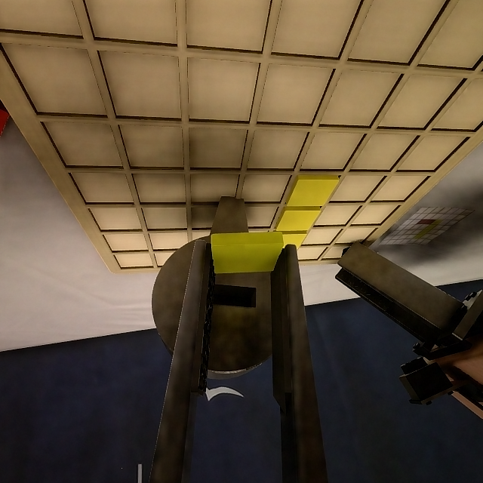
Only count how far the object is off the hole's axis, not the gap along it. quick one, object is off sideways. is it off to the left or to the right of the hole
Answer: to the right

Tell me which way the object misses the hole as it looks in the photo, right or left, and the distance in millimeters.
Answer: Right, 4.0 millimeters

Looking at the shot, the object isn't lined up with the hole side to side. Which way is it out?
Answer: Right

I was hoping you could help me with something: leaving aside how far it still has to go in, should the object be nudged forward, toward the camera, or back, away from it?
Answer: forward

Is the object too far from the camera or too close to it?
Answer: Too far from the camera, by 3.9 mm.

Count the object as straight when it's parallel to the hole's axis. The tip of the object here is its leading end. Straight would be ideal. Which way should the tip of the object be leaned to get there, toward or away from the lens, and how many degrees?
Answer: Toward the lens, 3°

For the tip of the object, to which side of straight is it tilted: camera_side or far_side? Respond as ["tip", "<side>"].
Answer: ["tip", "far_side"]

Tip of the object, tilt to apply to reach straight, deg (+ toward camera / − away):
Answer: 3°

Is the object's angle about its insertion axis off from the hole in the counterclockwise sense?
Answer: Yes.

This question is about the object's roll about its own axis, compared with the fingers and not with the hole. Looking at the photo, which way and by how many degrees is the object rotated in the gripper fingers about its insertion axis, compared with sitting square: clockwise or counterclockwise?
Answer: counterclockwise, 6°

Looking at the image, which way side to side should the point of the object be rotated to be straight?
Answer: Left

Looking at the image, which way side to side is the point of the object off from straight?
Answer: Right
